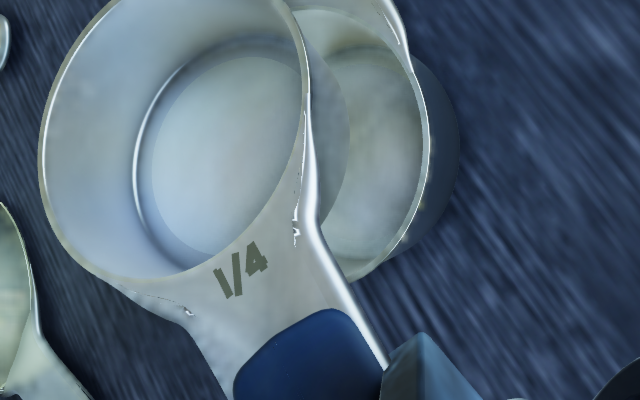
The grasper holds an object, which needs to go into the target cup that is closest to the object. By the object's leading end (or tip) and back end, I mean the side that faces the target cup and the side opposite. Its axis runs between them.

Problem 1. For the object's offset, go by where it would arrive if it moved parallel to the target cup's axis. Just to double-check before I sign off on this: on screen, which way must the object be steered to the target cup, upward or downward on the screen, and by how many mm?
Upward, 1.9 mm

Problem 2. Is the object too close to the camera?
No.

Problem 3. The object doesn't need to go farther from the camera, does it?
No, it doesn't.

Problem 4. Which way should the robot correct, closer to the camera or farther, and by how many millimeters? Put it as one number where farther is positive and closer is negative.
-5.1 mm

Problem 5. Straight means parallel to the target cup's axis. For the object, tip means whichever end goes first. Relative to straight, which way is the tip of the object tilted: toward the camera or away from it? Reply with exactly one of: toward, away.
away

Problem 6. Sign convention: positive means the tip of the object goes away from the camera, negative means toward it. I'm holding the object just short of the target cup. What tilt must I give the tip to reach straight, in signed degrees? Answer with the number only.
-6

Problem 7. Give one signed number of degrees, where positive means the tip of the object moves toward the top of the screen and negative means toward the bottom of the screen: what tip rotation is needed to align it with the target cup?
14

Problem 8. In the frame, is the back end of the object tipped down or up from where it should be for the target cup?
up

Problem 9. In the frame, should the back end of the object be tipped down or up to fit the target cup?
down
